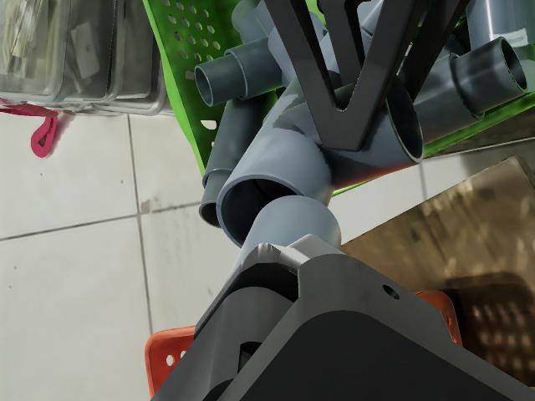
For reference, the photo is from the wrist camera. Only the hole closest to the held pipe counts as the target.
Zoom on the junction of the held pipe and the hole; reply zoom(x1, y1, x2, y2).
zoom(150, 110, 420, 380)
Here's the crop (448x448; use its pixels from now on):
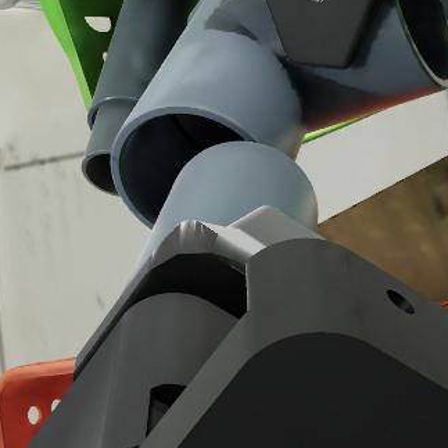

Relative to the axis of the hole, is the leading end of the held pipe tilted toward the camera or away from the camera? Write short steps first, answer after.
If it were straight, the held pipe would be seen about 40° from end-on
It's seen about 23° from end-on
Its back end leans 40 - 23 = 17° toward the camera, so its leading end points away from the camera
Answer: Away

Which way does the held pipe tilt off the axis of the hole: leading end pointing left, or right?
Left
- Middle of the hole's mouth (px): [193, 180]
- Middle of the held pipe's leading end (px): [243, 211]
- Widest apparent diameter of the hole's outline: 153 px
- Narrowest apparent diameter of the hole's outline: 118 px
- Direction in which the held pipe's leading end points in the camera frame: [0.15, -0.33, 0.93]
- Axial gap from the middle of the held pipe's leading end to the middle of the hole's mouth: 7.2 mm
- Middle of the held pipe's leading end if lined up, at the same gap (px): [183, 200]
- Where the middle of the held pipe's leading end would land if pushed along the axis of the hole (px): [251, 191]
